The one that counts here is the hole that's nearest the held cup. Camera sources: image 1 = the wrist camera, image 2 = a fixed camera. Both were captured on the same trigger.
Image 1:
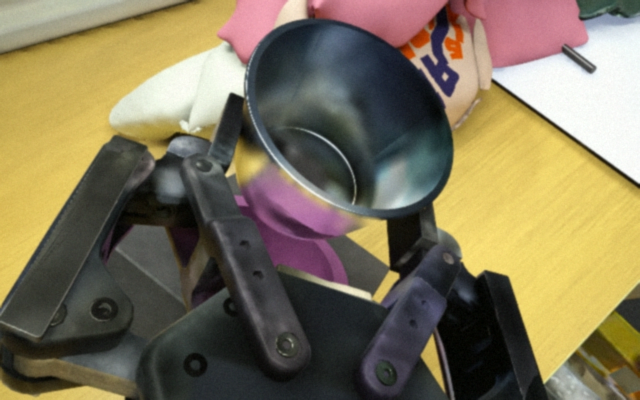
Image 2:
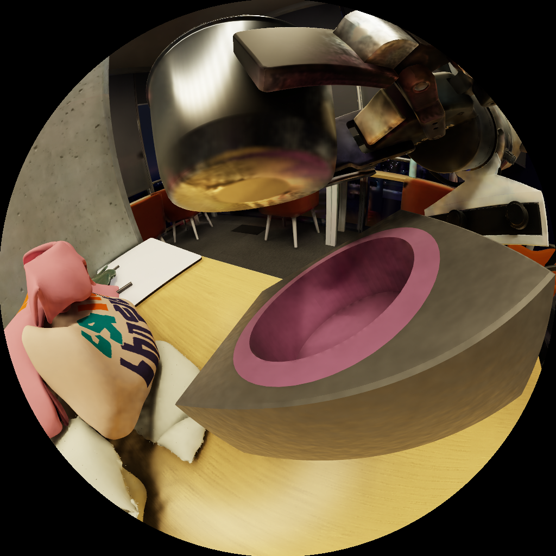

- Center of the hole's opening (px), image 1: [266, 256]
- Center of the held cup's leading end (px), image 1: [299, 178]
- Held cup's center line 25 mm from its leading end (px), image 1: [324, 149]
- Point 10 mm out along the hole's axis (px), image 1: [275, 240]
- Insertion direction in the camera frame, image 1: [-0.45, 0.75, 0.48]
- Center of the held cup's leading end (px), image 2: [252, 192]
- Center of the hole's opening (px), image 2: [324, 287]
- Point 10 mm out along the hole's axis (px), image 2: [309, 266]
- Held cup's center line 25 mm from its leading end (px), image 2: [244, 134]
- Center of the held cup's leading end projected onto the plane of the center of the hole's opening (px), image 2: [323, 292]
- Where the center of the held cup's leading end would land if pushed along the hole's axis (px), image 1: [259, 251]

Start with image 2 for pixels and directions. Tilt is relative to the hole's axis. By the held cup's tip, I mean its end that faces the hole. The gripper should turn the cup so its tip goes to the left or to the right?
So the tip goes to the right.

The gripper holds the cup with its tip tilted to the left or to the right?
The tip is tilted to the left.

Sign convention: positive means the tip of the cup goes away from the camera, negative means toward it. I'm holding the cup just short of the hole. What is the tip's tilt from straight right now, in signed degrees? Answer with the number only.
-5

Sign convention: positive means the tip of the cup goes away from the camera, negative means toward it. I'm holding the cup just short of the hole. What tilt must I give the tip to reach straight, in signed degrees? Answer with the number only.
5

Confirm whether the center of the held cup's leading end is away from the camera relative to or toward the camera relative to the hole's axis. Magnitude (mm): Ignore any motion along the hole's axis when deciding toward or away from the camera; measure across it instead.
4 mm toward

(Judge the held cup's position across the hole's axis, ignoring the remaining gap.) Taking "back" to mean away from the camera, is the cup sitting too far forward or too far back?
too far forward

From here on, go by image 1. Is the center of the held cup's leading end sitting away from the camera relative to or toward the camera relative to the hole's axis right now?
Away
